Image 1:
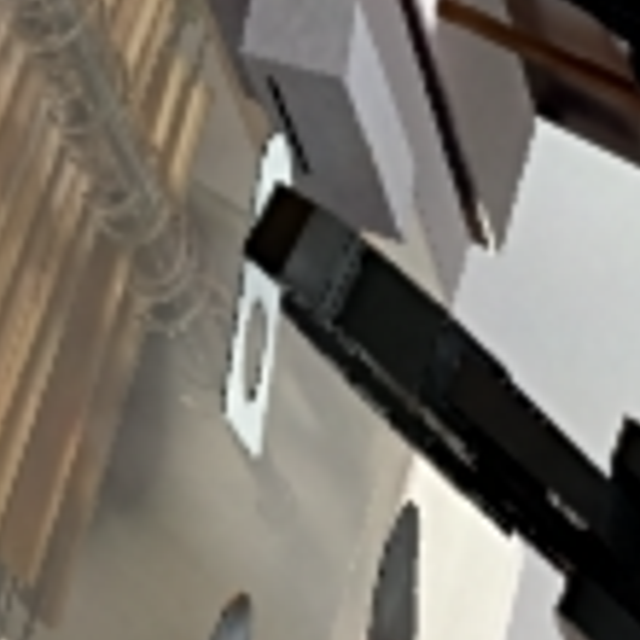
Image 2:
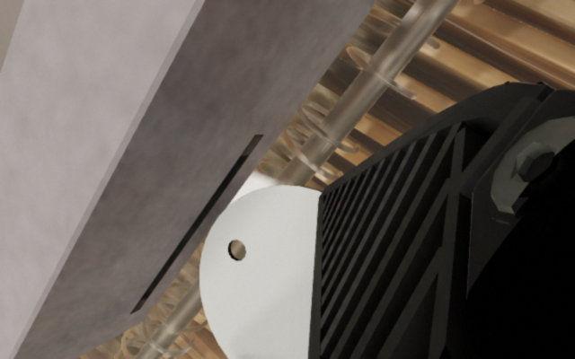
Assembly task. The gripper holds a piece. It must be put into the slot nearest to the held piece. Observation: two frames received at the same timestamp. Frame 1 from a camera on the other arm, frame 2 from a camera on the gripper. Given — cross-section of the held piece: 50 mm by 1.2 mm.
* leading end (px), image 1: [282, 138]
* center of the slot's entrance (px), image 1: [289, 126]
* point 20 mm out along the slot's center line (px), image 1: [279, 184]
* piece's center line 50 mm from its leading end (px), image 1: [259, 297]
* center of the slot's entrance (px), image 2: [188, 235]
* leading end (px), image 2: [212, 227]
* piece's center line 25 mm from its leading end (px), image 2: [290, 295]
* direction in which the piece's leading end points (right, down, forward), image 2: [-0.76, -0.57, 0.31]
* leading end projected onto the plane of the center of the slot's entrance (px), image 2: [206, 220]
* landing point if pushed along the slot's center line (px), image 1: [283, 131]

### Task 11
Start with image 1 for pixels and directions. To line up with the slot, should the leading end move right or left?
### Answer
right

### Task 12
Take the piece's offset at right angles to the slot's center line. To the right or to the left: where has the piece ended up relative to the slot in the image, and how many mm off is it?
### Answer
To the left, 1.7 mm

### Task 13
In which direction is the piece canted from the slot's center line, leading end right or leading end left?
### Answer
left

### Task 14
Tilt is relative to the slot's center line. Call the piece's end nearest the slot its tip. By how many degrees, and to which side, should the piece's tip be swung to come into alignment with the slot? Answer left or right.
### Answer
2 degrees, right

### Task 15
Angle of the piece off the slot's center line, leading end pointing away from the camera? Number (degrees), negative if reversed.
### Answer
-7

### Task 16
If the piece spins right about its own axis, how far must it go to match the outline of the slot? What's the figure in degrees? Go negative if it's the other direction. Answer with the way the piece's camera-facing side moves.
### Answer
-2

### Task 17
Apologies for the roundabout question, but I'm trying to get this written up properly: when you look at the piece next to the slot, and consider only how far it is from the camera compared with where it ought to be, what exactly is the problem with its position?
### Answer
It's too far from the camera

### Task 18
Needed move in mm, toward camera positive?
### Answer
5.3 mm

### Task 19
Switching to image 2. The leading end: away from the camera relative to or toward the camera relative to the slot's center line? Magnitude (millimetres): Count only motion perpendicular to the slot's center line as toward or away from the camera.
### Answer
toward, 0.2 mm

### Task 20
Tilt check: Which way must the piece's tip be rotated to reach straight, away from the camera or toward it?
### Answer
The tip must be rotated 4° toward the camera.

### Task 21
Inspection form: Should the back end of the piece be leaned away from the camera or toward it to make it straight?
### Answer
The back end should be leaned 4° away from the camera.
